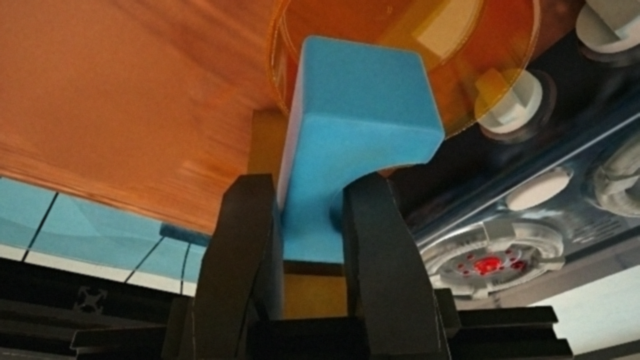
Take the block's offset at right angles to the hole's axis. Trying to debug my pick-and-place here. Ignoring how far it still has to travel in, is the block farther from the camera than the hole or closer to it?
Closer

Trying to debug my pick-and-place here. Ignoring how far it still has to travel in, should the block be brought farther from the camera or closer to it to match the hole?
Farther

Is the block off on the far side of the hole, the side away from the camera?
No
